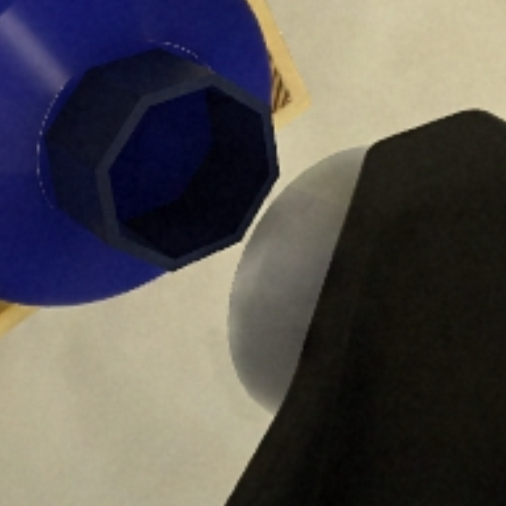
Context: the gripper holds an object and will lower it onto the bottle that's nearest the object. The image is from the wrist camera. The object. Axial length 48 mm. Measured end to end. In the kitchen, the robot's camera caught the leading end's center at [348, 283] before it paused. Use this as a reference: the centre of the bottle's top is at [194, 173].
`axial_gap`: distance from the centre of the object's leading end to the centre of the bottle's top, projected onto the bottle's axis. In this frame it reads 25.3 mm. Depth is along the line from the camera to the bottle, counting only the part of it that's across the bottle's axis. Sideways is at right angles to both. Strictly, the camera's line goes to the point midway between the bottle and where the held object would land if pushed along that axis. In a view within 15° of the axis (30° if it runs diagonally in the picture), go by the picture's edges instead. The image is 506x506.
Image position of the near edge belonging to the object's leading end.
[250, 226]
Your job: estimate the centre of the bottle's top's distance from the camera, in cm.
13.7 cm
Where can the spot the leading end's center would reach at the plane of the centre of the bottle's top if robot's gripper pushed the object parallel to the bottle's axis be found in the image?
[222, 207]
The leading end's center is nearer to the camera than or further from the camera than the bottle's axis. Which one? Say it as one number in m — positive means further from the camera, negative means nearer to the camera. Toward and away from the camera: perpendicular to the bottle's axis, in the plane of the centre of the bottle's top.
0.0061
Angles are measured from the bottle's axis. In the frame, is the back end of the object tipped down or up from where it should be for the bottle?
up
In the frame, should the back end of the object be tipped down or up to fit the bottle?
down
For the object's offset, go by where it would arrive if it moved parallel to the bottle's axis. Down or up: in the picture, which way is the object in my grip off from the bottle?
down
